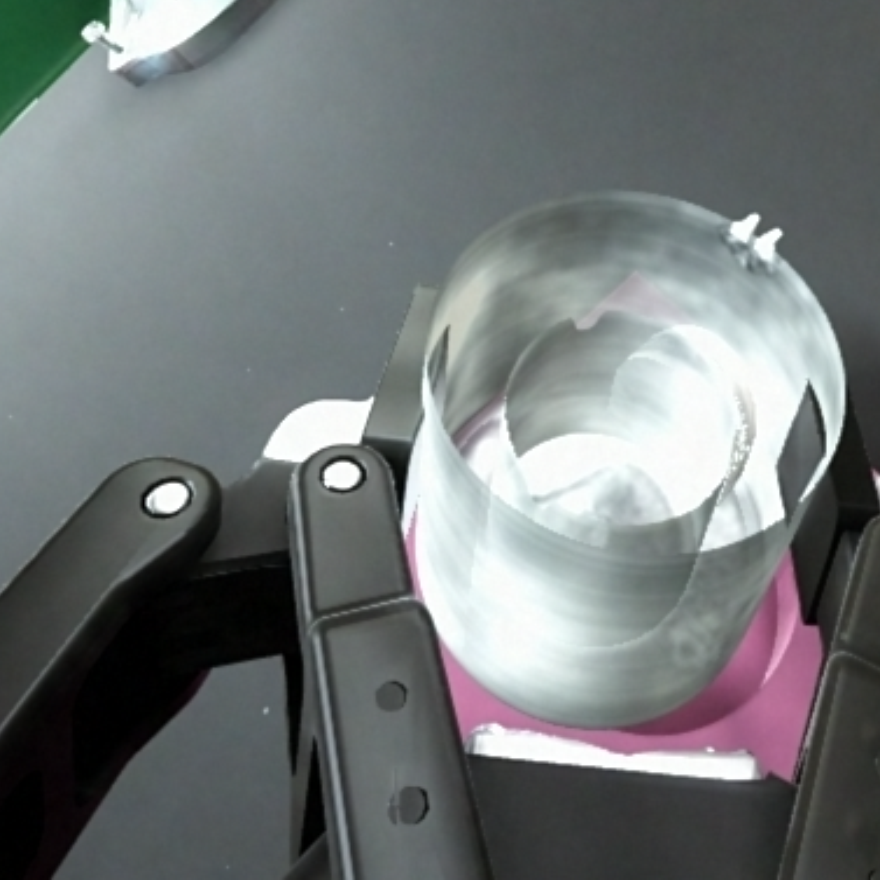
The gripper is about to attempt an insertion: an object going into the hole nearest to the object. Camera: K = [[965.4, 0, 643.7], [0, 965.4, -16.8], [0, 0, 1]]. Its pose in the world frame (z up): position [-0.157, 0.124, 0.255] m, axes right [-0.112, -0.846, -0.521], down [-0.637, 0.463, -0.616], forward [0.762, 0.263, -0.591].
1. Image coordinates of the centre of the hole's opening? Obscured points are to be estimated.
[649, 544]
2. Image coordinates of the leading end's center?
[591, 531]
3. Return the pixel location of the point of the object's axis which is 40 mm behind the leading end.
[629, 381]
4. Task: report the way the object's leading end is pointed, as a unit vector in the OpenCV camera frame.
[-0.16, 0.84, 0.52]
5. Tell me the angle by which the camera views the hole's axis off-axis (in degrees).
22°
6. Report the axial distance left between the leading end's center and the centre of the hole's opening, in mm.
23.5 mm
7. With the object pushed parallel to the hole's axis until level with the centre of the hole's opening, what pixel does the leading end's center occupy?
[578, 584]
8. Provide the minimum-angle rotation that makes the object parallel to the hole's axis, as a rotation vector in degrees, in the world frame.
[-2, -6, -5]
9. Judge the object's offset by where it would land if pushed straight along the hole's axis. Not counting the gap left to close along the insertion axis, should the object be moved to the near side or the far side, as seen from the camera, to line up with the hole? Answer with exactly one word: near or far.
far
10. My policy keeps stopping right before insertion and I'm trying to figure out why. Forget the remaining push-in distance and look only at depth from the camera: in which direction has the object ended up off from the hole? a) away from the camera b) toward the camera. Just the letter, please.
b
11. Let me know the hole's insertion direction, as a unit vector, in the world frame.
[0.00, 0.64, -0.77]
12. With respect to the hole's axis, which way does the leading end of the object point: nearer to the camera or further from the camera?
Nearer
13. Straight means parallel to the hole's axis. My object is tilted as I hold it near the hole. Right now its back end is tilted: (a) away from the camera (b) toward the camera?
a
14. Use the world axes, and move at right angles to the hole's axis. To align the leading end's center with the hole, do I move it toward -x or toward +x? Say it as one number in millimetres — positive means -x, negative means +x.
-5.9
